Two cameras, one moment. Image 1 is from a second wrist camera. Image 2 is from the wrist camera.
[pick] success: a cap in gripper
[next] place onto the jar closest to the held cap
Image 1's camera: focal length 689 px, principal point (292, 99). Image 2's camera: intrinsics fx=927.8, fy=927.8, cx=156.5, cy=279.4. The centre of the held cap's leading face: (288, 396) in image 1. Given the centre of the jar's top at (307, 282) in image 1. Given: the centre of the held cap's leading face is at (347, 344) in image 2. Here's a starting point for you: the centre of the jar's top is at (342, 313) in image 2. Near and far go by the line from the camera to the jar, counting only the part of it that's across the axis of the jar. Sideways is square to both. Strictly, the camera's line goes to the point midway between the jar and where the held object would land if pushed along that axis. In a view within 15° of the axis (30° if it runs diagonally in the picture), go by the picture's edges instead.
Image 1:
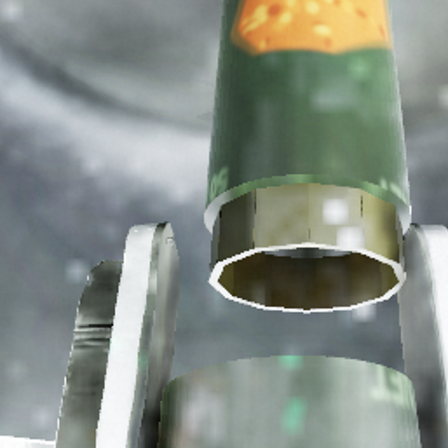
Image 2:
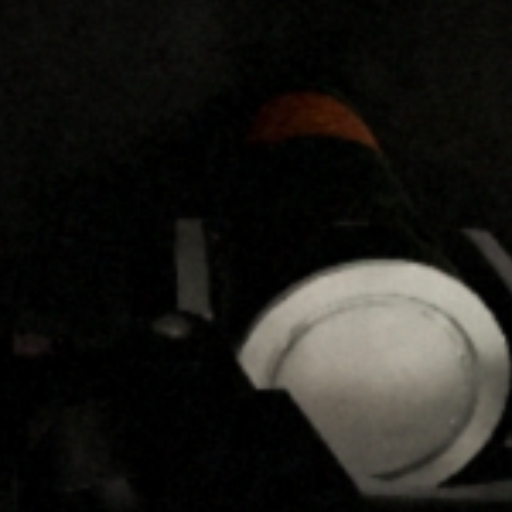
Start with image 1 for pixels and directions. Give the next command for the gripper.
Swing the cap's rear end 2° left and 4° away from the camera, pivoting on its leading end. Shift the cap 3.2 mm right and 6.2 mm away from the camera. Then guide it straight on.
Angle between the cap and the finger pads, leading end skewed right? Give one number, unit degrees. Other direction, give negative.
-1
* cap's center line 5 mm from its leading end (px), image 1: (288, 430)
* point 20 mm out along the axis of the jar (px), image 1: (307, 399)
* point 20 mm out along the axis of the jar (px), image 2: (361, 375)
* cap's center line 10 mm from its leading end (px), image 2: (362, 376)
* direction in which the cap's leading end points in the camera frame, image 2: [-0.02, -0.40, 0.91]
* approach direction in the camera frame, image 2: [0.02, -0.47, 0.88]
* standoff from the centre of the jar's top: 20.7 mm
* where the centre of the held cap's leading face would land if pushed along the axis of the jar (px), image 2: (328, 282)
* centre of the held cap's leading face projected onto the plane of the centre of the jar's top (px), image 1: (290, 270)
